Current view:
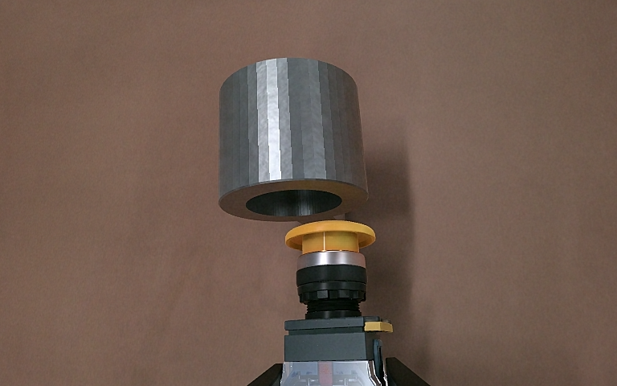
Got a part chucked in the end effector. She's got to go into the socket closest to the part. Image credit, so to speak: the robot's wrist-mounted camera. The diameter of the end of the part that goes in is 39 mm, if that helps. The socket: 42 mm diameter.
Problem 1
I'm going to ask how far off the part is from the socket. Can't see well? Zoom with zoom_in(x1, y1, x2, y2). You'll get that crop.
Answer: zoom_in(170, 66, 490, 386)
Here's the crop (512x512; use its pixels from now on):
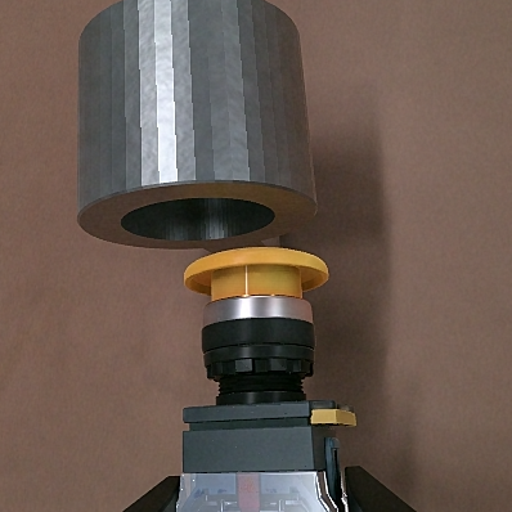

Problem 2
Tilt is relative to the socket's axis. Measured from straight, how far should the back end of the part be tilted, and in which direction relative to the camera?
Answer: 4°, away from the camera

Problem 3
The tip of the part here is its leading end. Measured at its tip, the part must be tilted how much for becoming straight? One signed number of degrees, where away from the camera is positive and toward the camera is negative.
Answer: -4°

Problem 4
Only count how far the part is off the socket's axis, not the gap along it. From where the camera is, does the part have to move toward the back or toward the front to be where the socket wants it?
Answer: front
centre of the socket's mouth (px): (198, 221)
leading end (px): (255, 260)
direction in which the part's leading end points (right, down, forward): [-0.03, -0.93, 0.36]
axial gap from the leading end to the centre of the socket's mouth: 10.9 mm
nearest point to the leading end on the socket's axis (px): (200, 260)
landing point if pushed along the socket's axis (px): (252, 222)
